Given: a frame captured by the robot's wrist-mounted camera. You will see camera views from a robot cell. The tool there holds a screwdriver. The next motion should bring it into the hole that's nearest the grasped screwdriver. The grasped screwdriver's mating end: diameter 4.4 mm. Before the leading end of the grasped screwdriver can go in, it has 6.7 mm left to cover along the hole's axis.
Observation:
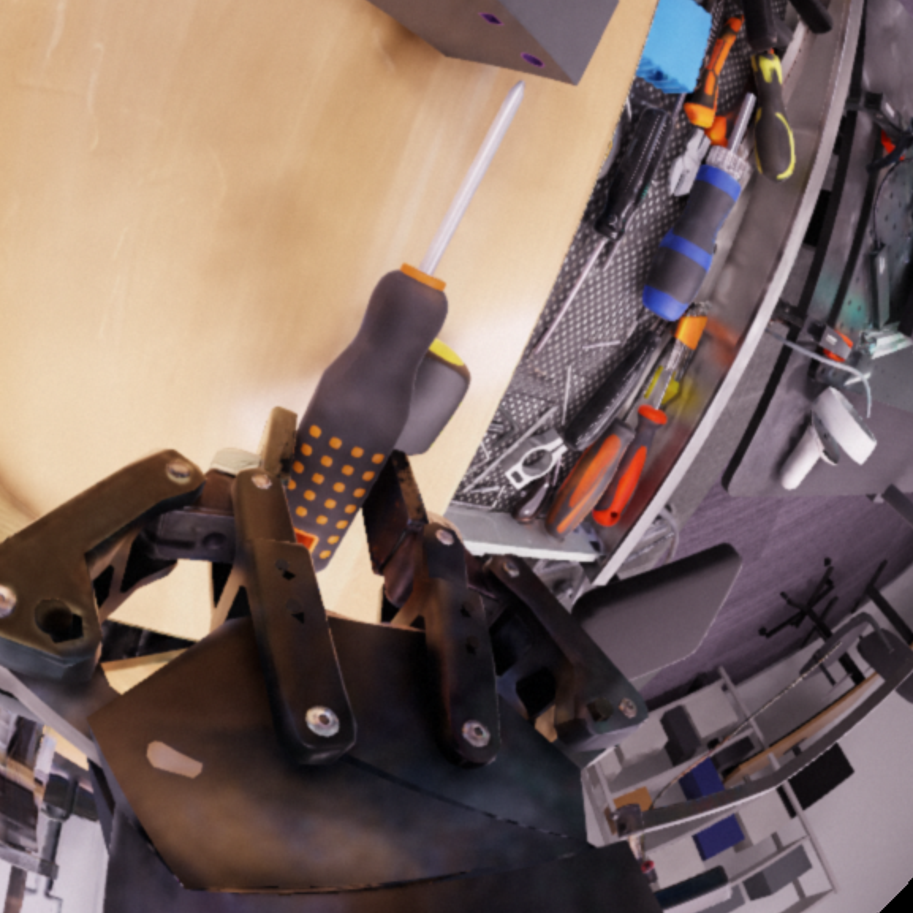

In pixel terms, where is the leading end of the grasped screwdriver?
[522, 81]
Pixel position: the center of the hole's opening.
[532, 60]
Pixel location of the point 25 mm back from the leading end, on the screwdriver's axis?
[484, 155]
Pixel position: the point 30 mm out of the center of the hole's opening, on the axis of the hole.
[486, 150]
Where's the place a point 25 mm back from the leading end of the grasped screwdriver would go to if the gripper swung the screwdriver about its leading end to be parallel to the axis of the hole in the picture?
[483, 156]
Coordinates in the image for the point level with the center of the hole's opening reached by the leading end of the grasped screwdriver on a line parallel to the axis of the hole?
[532, 62]
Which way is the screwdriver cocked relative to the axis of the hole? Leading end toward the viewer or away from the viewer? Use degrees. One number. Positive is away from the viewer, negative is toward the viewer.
+5
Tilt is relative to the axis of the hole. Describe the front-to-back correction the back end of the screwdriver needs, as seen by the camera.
Leaning away from the camera
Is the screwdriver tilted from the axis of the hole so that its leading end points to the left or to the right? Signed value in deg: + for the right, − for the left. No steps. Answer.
0
